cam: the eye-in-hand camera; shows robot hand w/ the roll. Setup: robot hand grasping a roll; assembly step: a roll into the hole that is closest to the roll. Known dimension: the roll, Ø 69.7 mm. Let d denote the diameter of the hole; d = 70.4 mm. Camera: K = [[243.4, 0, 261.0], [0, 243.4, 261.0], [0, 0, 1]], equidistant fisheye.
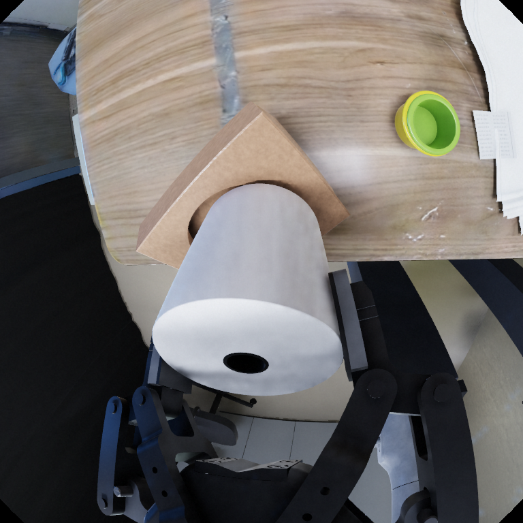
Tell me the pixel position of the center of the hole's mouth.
(242, 231)

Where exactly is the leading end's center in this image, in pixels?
(261, 238)

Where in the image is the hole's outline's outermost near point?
(227, 188)

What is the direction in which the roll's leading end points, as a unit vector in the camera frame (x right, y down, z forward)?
[0.07, -0.62, 0.78]

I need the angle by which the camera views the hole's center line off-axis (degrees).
44°

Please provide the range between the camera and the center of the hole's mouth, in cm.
15.7 cm

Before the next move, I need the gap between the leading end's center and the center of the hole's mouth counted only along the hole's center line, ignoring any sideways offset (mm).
13 mm

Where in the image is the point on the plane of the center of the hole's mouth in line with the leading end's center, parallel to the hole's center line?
(256, 224)

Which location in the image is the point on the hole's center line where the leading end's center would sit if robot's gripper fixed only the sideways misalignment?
(247, 246)

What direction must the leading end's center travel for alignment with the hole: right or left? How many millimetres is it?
left, 10 mm

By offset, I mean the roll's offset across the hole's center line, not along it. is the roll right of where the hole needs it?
yes

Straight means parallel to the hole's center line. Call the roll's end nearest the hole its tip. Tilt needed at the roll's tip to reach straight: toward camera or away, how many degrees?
Toward, 15°

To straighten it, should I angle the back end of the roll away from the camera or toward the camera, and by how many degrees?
Away from the camera, 15 degrees

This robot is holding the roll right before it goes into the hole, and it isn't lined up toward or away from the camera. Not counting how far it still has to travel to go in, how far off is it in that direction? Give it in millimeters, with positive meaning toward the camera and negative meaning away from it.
+3 mm

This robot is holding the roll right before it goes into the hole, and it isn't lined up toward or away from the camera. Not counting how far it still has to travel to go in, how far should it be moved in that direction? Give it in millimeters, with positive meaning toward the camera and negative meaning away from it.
-3 mm
